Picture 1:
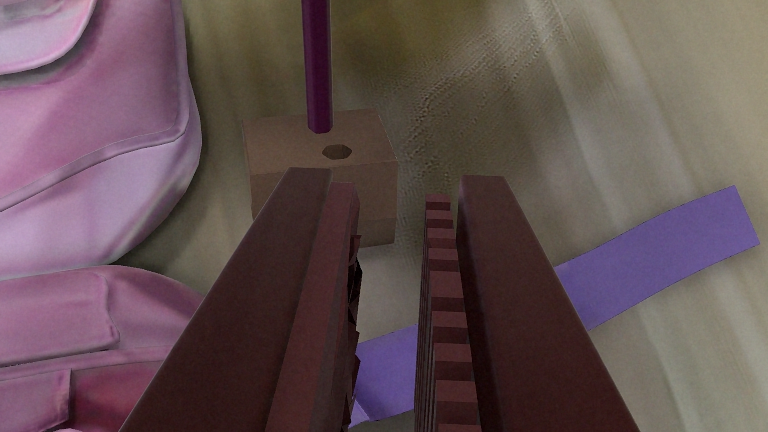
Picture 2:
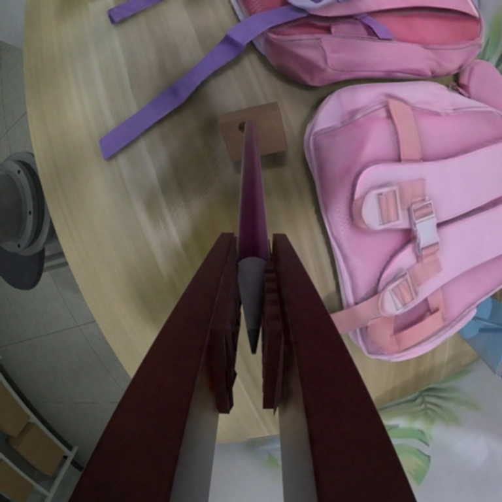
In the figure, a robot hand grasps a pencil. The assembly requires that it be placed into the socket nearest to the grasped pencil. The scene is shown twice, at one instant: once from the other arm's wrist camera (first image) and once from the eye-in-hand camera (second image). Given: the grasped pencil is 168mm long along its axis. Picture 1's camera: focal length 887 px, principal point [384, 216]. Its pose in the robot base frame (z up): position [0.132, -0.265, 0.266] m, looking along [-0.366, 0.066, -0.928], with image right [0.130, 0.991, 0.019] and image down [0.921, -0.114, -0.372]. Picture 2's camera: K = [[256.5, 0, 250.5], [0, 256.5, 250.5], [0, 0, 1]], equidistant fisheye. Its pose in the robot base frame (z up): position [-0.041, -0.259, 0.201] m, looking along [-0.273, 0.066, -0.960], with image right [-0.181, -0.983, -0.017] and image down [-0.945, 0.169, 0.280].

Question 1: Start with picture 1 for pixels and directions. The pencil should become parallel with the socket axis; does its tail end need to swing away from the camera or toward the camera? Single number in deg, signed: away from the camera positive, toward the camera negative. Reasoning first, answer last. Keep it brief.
Leading end at [320, 126]
30 mm back along its center line: [317, 46]
If it were straight, that would be at [317, 39]
The difference has a component of 6.4 px toward the camera
At about 1.39 px/mm, that's 6.4 / 1.39 = 4.6 mm
Its tail end leans asin(4.6 / 30) = 9° that way, so its leading end points away from the camera
=> 9
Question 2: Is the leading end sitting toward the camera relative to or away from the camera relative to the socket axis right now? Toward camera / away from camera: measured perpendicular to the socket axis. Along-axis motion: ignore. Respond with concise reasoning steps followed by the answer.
Picture 1: leading end at [320, 126], socket at [336, 151]
Picture 2: leading end at [250, 124], socket at [244, 127]
Let g be the gap along the axis, d the offset away from picture 1's camera, and s the offset to the right in picture 1
s ≈ -5.1 mm
In picture 1 it looks 8.1 mm out along the axis: 0.86 g + 0.51 d + 0.01 s = 8.1
In picture 2 it looks -2.1 mm out along the axis: 0.37 g + 0.92 d + 0.12 s = -2.1
Solving: g = 13.7 mm, d = -7.1 mm
=> Toward
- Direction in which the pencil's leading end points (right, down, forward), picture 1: [-0.02, 0.72, 0.69]
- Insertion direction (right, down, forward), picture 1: [-0.01, 0.82, 0.57]
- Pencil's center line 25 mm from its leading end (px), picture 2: [250, 132]
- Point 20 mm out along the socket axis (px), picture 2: [244, 137]
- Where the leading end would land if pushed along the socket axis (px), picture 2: [250, 118]
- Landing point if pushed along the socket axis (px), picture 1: [321, 163]
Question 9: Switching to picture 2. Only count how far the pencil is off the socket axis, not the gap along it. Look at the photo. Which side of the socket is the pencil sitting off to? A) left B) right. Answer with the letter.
B
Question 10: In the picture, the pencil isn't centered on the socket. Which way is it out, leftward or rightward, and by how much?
Rightward, 4.4 mm
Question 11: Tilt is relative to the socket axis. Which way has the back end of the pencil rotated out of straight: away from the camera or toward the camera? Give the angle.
Toward the camera, 9°
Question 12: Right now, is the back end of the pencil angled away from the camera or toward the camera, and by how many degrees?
Toward the camera, 9 degrees
